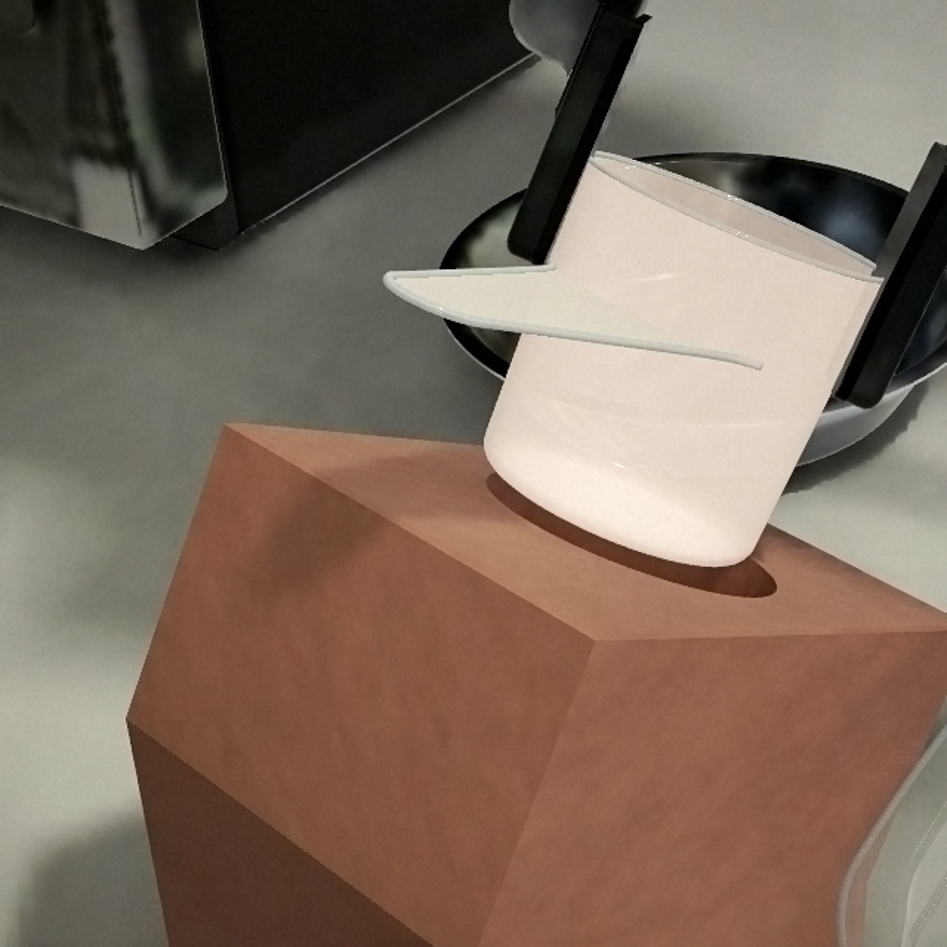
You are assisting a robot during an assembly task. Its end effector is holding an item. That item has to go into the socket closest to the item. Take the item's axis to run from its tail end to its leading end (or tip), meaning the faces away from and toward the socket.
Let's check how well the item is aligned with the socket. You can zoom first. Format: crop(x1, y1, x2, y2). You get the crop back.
crop(330, 80, 890, 640)
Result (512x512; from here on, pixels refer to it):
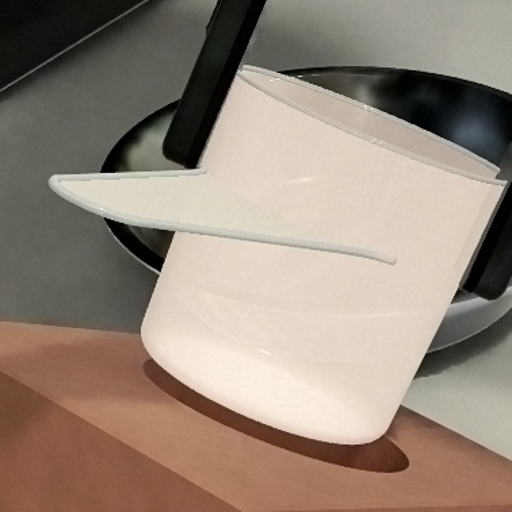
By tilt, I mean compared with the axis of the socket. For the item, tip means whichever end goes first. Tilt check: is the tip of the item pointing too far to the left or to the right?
left
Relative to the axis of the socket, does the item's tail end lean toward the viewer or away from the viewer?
Toward
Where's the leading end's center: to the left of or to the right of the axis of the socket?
Left
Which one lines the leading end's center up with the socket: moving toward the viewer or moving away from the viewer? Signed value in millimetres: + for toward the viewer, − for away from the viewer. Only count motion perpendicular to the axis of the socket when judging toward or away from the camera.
1
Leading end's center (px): (258, 390)
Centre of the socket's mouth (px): (275, 412)
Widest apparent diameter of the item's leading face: 259 px
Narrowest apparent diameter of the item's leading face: 62 px
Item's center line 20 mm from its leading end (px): (305, 281)
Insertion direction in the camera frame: [-0.33, 0.92, 0.21]
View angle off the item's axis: 76°
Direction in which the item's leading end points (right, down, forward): [-0.37, 0.90, 0.25]
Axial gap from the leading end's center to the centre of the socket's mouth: 2 mm
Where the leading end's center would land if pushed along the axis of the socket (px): (253, 402)
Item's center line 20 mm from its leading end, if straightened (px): (300, 278)
